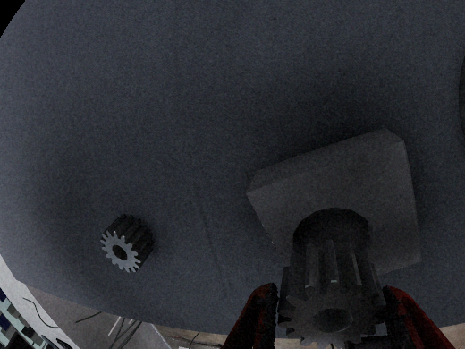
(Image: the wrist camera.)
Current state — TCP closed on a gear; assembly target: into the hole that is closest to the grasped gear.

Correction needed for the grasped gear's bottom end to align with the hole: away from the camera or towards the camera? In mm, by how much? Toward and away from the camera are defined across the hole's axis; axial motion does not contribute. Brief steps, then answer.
Leading end at [328, 278], hole at [333, 243]
Gap along the axis ≈ 30.5 mm
Pushed straight in, it lands at [325, 238]
Its miss has a component of 5.8 px towards the camera
Scale that way ≈ 1.43 px/mm
Offset = 5.8 / 1.43 = 4.1 mm
=> Away, 4.1 mm

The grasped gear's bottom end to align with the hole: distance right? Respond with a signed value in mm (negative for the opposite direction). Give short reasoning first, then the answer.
Leading end at [328, 278], hole at [333, 243]
Gap along the axis ≈ 30.5 mm
Pushed straight in, it lands at [325, 238]
Its miss has a component of 7.4 px left
Scale that way ≈ 1.8 px/mm
Offset = 7.4 / 1.8 = 4.1 mm
=> 4.1

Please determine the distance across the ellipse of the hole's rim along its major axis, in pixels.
81 px

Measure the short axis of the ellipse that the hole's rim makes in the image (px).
64 px

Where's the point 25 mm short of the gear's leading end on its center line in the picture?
[332, 320]

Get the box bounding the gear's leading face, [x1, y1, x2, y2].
[282, 239, 374, 308]

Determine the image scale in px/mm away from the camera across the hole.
1.4

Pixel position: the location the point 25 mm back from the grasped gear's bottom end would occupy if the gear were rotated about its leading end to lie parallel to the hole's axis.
[332, 323]
